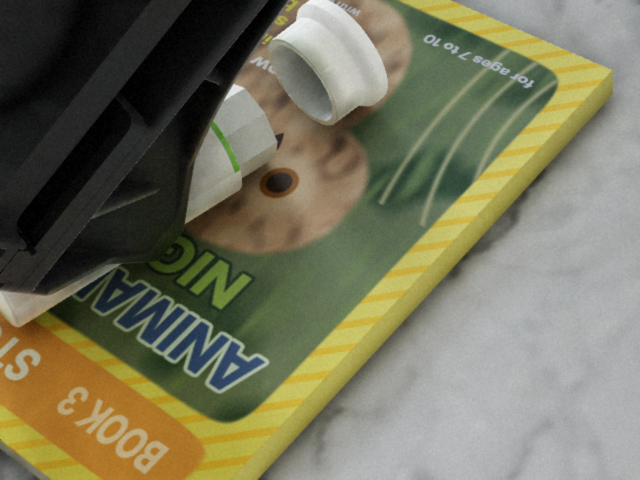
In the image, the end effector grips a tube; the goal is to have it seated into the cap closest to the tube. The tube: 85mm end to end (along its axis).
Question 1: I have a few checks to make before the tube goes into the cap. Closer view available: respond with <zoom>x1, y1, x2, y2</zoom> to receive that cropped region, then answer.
<zoom>190, 40, 380, 230</zoom>
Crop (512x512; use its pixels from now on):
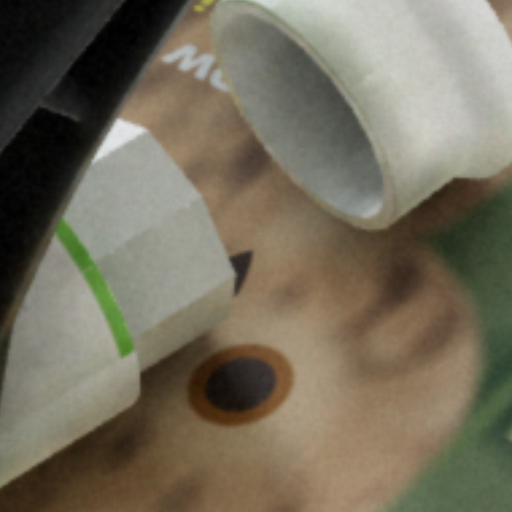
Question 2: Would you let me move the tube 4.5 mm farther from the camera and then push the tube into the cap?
Not yet. That move goes the wrong way. Tilt the tube's tail end 5.4 degrees down in the image, pivoting on its leading end. Move the tube 4.5 mm closer to the camera. Then guide it straight in.
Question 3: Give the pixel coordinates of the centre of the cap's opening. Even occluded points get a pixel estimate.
x=301, y=115
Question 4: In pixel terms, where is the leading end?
x=169, y=216
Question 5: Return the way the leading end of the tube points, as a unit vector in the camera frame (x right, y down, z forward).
[0.79, -0.52, 0.32]
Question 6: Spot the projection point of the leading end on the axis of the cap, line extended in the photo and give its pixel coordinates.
x=180, y=207
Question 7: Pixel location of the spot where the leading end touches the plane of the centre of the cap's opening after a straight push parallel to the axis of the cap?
x=288, y=125
